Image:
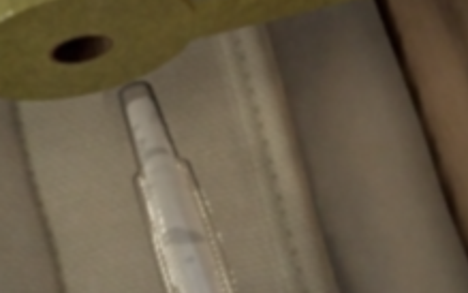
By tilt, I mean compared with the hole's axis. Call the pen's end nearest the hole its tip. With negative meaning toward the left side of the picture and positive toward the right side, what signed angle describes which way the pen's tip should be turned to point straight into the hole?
+3°
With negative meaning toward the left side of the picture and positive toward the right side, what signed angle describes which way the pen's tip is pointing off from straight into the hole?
-3°
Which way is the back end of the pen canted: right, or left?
It's canted right.
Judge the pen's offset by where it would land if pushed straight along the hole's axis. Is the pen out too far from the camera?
Yes
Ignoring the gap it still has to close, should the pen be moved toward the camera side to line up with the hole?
Yes
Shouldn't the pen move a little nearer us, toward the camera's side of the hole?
Yes
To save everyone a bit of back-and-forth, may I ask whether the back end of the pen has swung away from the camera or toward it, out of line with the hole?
Toward
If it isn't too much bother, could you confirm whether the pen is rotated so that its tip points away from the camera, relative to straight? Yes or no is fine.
Yes
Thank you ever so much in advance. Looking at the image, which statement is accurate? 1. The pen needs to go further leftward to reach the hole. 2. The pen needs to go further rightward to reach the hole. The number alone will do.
1
